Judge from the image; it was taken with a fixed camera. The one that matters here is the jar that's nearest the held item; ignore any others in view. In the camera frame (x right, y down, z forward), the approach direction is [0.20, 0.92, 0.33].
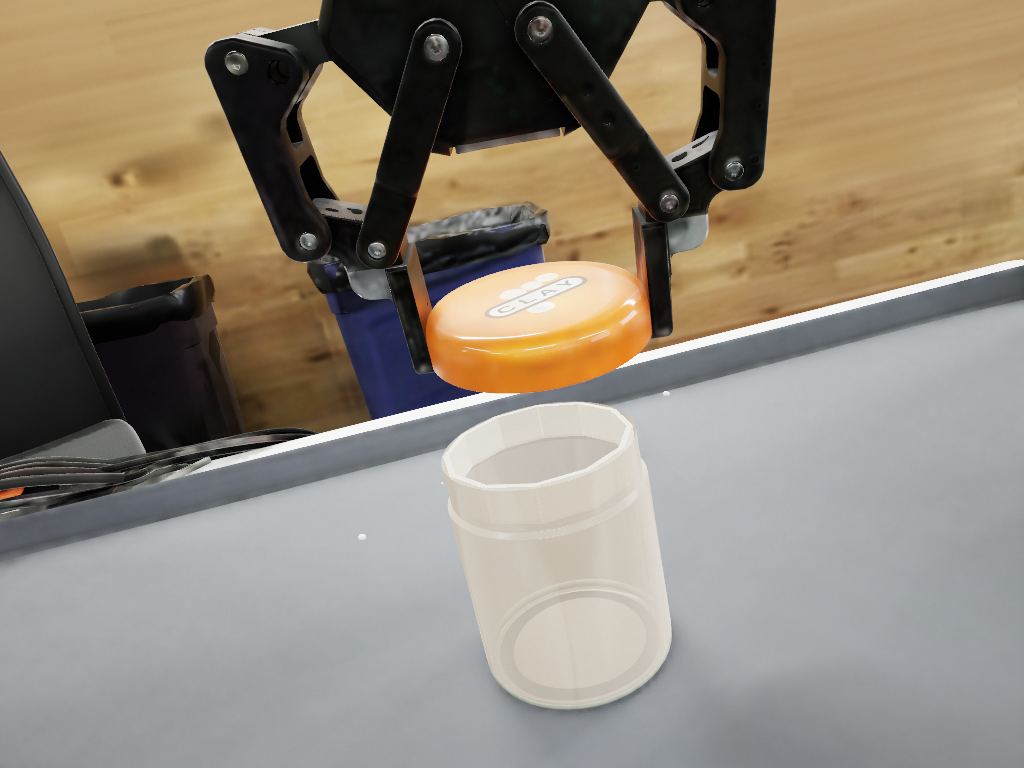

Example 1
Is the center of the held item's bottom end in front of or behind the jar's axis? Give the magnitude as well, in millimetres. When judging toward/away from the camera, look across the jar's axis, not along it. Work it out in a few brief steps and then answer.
Bottom at (540, 340), jar at (536, 440)
Gap along the axis ≈ 34.4 mm
Pushed straight on, it lands at (558, 434)
Its miss has a component of 1.2 px away from the viewer
Scale that way ≈ 1.19 px/mm
Offset = 1.2 / 1.19 = 1.0 mm
So: 1.0 mm behind

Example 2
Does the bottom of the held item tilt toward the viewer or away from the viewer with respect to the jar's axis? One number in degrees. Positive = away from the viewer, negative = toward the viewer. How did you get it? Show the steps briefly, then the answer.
Bottom at (540, 340)
10 mm back along its center line: (535, 311)
If it were straight, that would be at (534, 310)
The difference has a component of 1.0 px toward the viewer
At about 0.76 px/mm, that's 1.0 / 0.76 = 1.3 mm
Its tail end leans asin(1.3 / 10) = 7° that way, so its bottom points away from the viewer
So: 7

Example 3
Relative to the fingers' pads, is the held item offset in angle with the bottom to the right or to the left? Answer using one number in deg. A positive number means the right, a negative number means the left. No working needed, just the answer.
0

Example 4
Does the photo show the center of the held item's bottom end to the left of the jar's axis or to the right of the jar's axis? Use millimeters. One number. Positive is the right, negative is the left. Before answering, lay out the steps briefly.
Bottom at (540, 340), jar at (536, 440)
Gap along the axis ≈ 34.4 mm
Pushed straight on, it lands at (558, 434)
Its miss has a component of 23.0 px to the right
Scale that way ≈ 2.93 px/mm
Offset = 23.0 / 2.93 = 7.8 mm
So: 7.8

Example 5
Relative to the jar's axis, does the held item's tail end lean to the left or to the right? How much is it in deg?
1° right
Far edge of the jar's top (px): (530, 406)
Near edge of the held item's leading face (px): (552, 391)
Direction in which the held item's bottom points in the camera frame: [0.17, 0.87, 0.45]
